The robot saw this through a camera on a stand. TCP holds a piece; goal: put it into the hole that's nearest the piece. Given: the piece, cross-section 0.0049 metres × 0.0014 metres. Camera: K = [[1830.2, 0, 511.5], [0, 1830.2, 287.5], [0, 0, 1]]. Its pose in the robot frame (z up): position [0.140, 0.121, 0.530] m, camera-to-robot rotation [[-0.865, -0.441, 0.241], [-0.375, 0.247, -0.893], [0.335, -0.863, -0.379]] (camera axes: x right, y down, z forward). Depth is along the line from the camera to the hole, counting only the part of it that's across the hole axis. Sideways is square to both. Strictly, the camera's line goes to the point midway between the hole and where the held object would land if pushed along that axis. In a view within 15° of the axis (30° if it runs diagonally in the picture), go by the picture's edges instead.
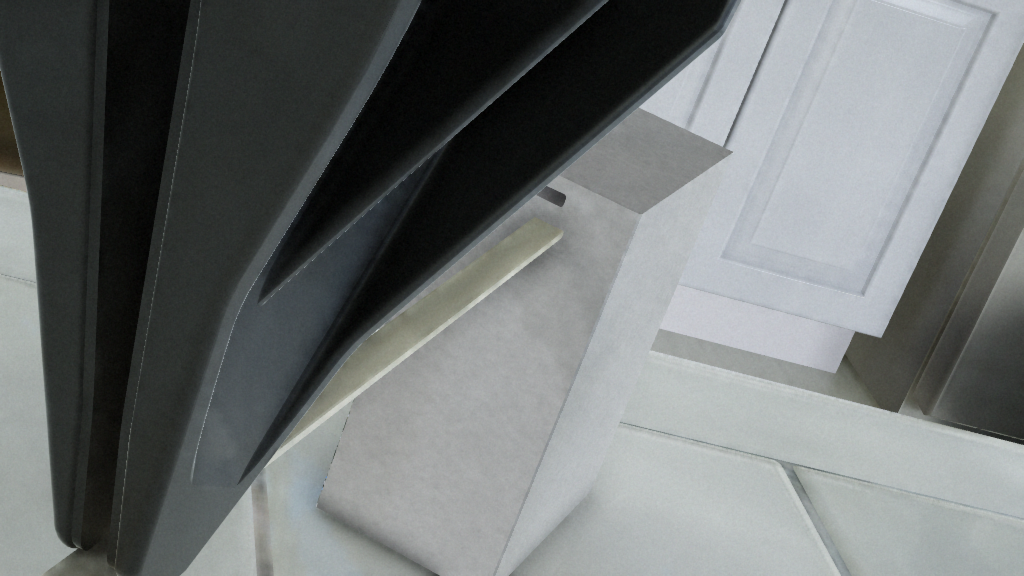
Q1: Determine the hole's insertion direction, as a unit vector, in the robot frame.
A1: [0.00, -1.00, 0.00]
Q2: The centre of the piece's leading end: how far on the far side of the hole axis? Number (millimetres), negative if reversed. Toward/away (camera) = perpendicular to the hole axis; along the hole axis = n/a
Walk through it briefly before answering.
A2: Leading end at (547, 227), hole at (548, 193)
Gap along the axis ≈ 7.1 mm
Pushed straight in, it lands at (565, 217)
Its miss has a component of 3.0 px closer to the camera
Scale that way ≈ 6.33 px/mm
Offset = 3.0 / 6.33 = 0.5 mm
Final answer: -0.5
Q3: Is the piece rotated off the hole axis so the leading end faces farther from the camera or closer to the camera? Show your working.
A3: Leading end at (547, 227)
50 mm back along its center line: (383, 351)
If it were straight, that would be at (394, 321)
The difference has a component of 25.5 px farther from the camera
At about 7.37 px/mm, that's 25.5 / 7.37 = 3.5 mm
Its tail end leans asin(3.5 / 50) = 4° that way, so its leading end points closer to the camera
Final answer: closer
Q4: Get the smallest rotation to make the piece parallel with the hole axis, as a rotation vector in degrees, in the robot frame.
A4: [5, 0, 0]
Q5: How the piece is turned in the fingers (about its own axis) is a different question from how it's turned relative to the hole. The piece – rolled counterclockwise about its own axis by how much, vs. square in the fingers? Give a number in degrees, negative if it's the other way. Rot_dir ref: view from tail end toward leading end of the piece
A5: 1
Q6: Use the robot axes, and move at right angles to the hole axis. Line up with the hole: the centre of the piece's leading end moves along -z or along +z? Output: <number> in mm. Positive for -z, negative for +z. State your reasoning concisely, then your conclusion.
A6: Move down in the image ≈ -4.2 mm, along [-0.81, 0.00, -0.58]
Move farther from the camera ≈ 0.5 mm, along [0.58, 0.00, -0.81]
z: -4.2 × -0.58 + 0.5 × -0.81 = 2.0 mm
Final answer: -2.0
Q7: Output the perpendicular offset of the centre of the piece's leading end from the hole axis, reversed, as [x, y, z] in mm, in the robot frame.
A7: [3.7, 0.0, 2.1]
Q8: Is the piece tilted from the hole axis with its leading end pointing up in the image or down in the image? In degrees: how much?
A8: up, 3 degrees
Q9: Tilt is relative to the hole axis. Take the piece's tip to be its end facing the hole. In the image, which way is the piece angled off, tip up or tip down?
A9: Tip up
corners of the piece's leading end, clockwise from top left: (533, 216), (564, 231), (561, 239), (531, 224)
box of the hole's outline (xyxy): [529, 179, 567, 207]
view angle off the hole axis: 24 degrees
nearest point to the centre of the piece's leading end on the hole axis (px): (530, 203)
